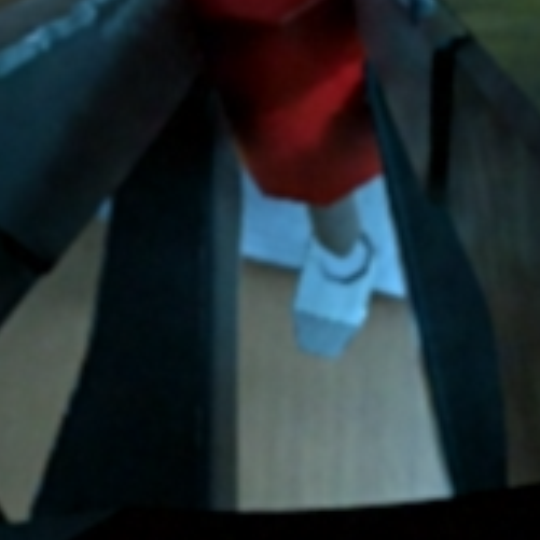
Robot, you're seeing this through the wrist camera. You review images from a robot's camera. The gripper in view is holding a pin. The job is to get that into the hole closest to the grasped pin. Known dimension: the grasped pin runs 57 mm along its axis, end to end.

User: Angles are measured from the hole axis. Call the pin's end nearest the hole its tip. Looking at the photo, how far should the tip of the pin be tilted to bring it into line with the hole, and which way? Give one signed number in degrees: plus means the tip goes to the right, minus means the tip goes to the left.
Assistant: -5.3°
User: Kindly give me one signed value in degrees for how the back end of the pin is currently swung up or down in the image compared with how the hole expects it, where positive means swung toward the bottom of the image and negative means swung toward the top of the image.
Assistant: -22.1°
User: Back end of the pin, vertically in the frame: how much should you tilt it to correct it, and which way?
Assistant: 22.1°, down
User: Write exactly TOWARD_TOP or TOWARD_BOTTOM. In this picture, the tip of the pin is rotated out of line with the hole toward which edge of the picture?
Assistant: TOWARD_BOTTOM
